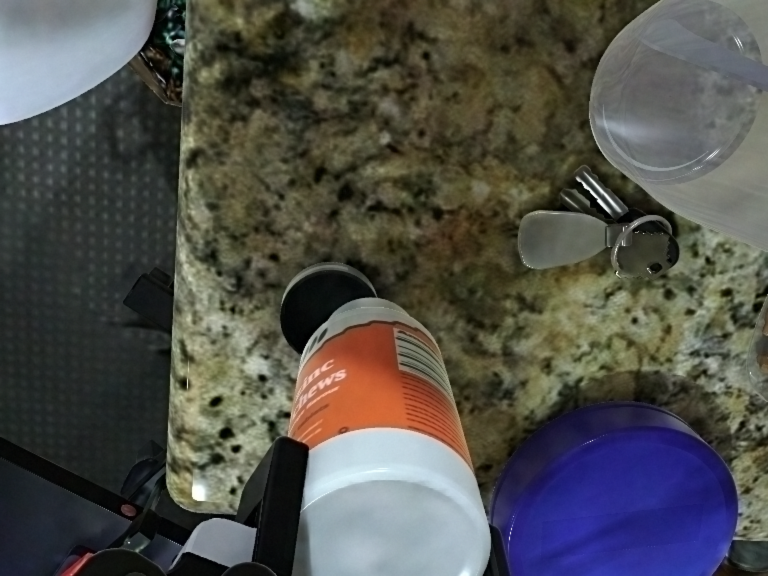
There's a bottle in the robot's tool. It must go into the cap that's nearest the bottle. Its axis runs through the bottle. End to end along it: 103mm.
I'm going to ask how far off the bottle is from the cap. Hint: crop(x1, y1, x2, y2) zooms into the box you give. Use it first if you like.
crop(130, 106, 600, 576)
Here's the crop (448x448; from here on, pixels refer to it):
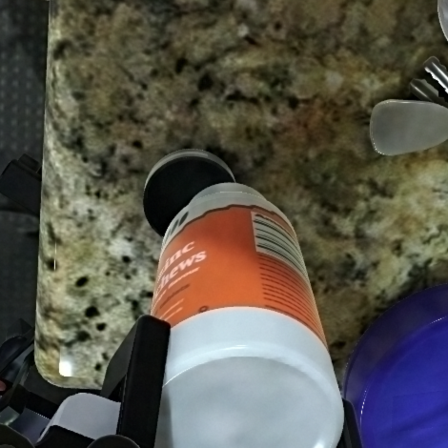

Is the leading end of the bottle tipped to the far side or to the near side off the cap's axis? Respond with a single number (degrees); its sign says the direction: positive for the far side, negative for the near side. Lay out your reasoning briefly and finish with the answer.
Leading end at (228, 224)
50 mm back along its center line: (232, 297)
If it were straight, that would be at (241, 284)
The difference has a component of 12.0 px to the far side
At about 2.75 px/mm, that's 12.0 / 2.75 = 4.4 mm
Its rear end leans asin(4.4 / 50) = 5° that way, so its leading end points to the near side
Final answer: -5

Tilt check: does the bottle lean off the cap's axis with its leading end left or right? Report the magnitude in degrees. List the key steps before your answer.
Leading end at (228, 224)
50 mm back along its center line: (232, 297)
If it were straight, that would be at (241, 284)
The difference has a component of 10.6 px left
At about 3.11 px/mm, that's 10.6 / 3.11 = 3.4 mm
Its rear end leans asin(3.4 / 50) = 4° that way, so its leading end points right
Final answer: 4 deg right

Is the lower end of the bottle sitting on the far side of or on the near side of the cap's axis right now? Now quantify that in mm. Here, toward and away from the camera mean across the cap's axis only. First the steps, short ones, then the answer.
Leading end at (228, 224), cap at (191, 202)
Gap along the axis ≈ 8.4 mm
Pushed straight in, it lands at (227, 216)
Its miss has a component of 18.3 px to the far side
Scale that way ≈ 2.24 px/mm
Offset = 18.3 / 2.24 = 8.2 mm
Final answer: 8.2 mm to the far side

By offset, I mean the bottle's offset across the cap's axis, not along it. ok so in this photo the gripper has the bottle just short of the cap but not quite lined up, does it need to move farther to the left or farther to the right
farther to the left

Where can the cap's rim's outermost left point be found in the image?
(146, 209)

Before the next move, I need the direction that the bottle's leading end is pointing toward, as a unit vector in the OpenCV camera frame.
[-0.05, -0.39, 0.92]

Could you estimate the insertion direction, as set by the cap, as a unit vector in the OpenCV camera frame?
[-0.11, -0.30, 0.95]

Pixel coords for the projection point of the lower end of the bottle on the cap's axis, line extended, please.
(192, 210)
